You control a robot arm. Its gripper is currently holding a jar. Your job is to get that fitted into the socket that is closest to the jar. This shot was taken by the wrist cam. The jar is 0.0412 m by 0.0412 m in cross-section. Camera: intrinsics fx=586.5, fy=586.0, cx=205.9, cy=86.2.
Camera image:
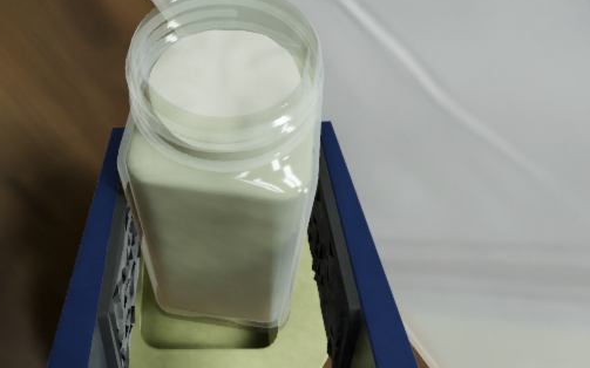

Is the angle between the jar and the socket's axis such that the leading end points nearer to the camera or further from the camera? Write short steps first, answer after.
If it were straight, the jar would be seen about 26° from end-on
It's seen about 22° from end-on
Its tail end leans 26 - 22 = 4° nearer to the camera, so its leading end points further from the camera
So: Further
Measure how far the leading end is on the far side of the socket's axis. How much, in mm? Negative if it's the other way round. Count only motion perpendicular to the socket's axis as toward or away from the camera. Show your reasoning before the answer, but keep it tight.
Leading end at [227, 259], socket at [208, 280]
Gap along the axis ≈ 5.9 mm
Pushed straight in, it lands at [225, 267]
Its miss has a component of 16.5 px further from the camera
Scale that way ≈ 2.95 px/mm
Offset = 16.5 / 2.95 = 5.6 mm
So: 5.6
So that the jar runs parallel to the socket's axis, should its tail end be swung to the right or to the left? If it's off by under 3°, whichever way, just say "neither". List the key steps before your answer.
Leading end at [227, 259]
50 mm back along its center line: [226, 180]
If it were straight, that would be at [248, 171]
The difference has a component of 19.3 px to the left
At about 3.97 px/mm, that's 19.3 / 3.97 = 4.9 mm
Its tail end leans asin(4.9 / 50) = 6° that way, so its leading end points to the right
So: Right
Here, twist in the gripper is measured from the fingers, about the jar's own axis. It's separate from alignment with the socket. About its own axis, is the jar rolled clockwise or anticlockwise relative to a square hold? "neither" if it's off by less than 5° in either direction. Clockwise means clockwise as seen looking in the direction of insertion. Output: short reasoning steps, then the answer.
Across its leading end, its midline runs from [164, 250] to [293, 268]
Square in the fingers, that would run from [162, 261] to [292, 257]
So it's rolled about 10° clockwise
So: Clockwise
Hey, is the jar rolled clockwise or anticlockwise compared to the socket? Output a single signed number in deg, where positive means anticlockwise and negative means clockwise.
-11
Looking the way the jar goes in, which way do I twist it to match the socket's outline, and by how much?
Counterclockwise, 11°
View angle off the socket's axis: 24°
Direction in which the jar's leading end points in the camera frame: [0.03, 0.63, 0.78]
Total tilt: 7°
